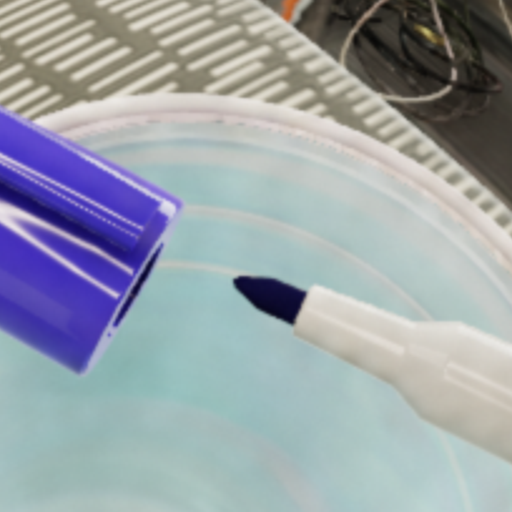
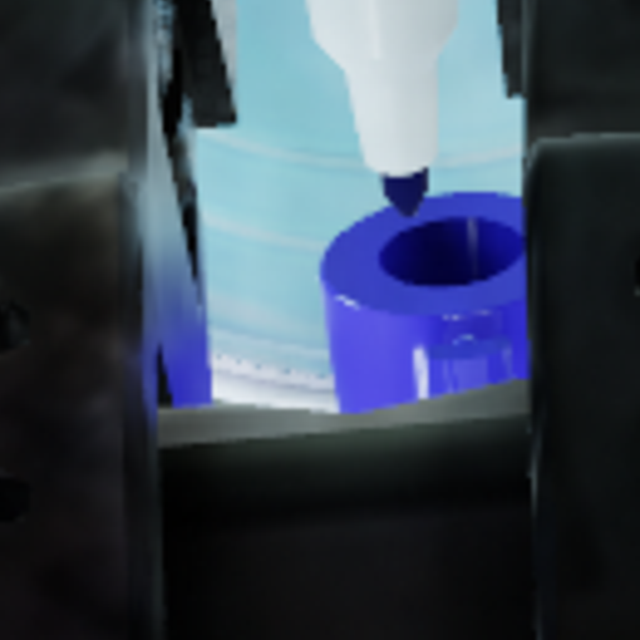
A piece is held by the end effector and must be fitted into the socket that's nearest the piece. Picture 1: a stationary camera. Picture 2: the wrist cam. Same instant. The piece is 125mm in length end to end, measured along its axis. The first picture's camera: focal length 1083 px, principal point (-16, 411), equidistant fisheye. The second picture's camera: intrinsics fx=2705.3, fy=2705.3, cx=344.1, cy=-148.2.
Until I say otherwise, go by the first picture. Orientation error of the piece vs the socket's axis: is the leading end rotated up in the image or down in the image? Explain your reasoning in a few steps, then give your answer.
Leading end at (232, 279)
20 mm back along its center line: (417, 359)
If it were straight, that would be at (404, 379)
The difference has a component of 23.2 px up in the image
At about 10.08 px/mm, that's 23.2 / 10.08 = 2.3 mm
Its back end leans asin(2.3 / 20) = 7° that way, so its leading end points down in the image
=> down

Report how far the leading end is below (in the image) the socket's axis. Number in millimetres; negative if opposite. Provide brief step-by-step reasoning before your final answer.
Leading end at (232, 279), socket at (135, 287)
Gap along the axis ≈ 8.3 mm
Pushed straight in, it lands at (159, 239)
Its miss has a component of 54.1 px up in the image
Scale that way ≈ 9.85 px/mm
Offset = 54.1 / 9.85 = 5.5 mm
=> -5.5

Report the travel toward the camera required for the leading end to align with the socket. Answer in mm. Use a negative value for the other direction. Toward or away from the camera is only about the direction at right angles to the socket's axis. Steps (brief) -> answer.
The first picture: leading end at (232, 279), socket at (135, 287)
The second picture: leading end at (408, 216), socket at (451, 253)
Let g be the gap along the axis, d the offset away from the first picture's camera, and s the offset downward in the first picture
s ≈ -5.5 mm
In the first picture it looks 8.1 mm out along the axis: 1.0 g + 0.08 d = 8.1
In the second picture it looks -3.1 mm across the axis (right is positive): -0.62 d + 0.79 s = -3.1
Solving: g = 8.3 mm, d = -2.0 mm
=> -2.0

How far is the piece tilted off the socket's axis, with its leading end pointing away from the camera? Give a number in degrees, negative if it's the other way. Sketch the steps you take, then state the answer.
If it were straight, the piece would be seen about 90° from end-on
It's seen about 82° from end-on
Its back end leans 90 - 82 = 8° toward the camera, so its leading end points away from the camera
=> 8
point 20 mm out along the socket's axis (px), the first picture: (305, 384)
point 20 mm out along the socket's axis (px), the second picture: (432, 61)
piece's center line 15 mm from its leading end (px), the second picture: (393, 89)
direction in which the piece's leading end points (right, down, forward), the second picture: [0.10, 0.74, 0.66]
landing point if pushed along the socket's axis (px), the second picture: (417, 295)
